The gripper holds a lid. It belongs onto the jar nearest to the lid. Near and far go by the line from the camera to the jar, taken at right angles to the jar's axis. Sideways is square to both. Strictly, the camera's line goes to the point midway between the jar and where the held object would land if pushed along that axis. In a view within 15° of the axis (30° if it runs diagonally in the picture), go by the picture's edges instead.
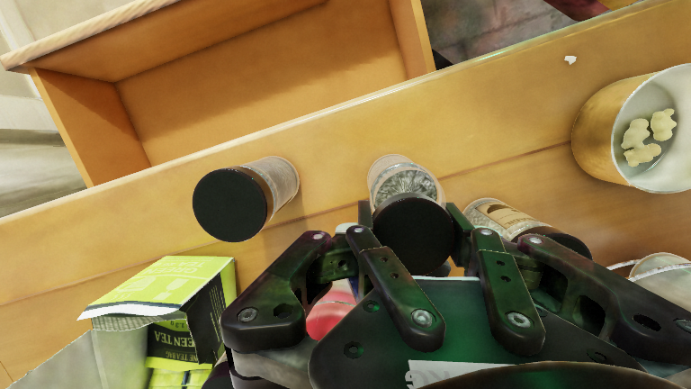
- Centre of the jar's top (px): (405, 198)
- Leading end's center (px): (407, 230)
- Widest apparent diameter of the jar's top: 73 px
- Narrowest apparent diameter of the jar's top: 68 px
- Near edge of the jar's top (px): (388, 168)
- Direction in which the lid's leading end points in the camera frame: [0.04, -0.23, 0.97]
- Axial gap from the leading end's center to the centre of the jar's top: 16.3 mm
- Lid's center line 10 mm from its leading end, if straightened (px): (411, 237)
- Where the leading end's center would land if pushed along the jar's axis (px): (403, 221)
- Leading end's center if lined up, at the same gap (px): (410, 205)
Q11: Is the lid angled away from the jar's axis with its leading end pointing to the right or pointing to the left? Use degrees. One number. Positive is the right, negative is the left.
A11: 0
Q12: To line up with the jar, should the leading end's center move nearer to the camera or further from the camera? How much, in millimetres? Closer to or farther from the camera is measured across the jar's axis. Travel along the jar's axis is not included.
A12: 12.1 mm nearer
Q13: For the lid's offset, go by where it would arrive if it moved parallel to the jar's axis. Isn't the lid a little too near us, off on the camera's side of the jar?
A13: No
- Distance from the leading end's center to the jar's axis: 14.5 mm
